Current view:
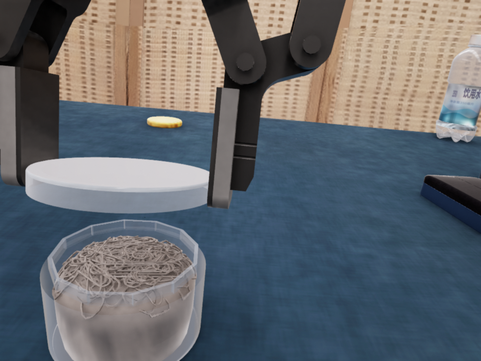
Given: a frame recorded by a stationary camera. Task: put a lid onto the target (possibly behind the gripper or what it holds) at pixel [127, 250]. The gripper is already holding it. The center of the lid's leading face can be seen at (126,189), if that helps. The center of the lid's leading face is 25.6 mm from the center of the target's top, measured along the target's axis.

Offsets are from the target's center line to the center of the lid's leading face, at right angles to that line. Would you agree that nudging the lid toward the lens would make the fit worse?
Yes

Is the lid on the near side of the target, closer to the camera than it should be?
Yes

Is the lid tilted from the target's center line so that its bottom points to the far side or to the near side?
Near side

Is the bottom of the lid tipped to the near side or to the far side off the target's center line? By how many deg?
Near side, 9°

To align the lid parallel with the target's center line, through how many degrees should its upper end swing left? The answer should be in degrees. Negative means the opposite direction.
3

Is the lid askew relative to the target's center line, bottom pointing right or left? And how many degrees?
Left, 3°
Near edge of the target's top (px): (128,295)
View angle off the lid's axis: 78°
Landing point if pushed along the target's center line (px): (127,254)
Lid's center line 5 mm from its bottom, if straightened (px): (126,175)
